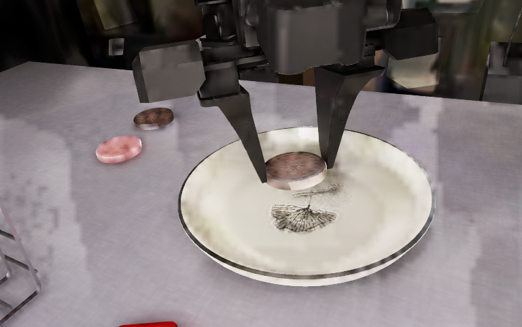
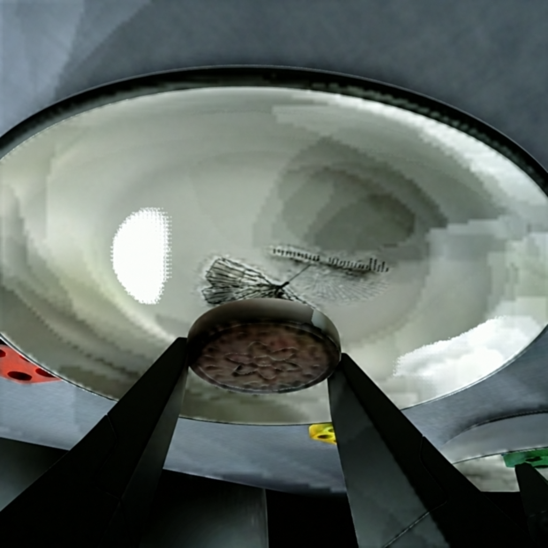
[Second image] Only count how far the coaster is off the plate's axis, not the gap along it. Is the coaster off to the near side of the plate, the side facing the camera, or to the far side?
near
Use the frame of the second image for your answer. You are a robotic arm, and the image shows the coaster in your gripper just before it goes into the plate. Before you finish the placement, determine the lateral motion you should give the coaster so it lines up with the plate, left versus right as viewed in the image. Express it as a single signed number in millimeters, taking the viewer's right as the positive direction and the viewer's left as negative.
+0.7 mm
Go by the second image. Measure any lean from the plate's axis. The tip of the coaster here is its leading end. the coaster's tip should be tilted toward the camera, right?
yes
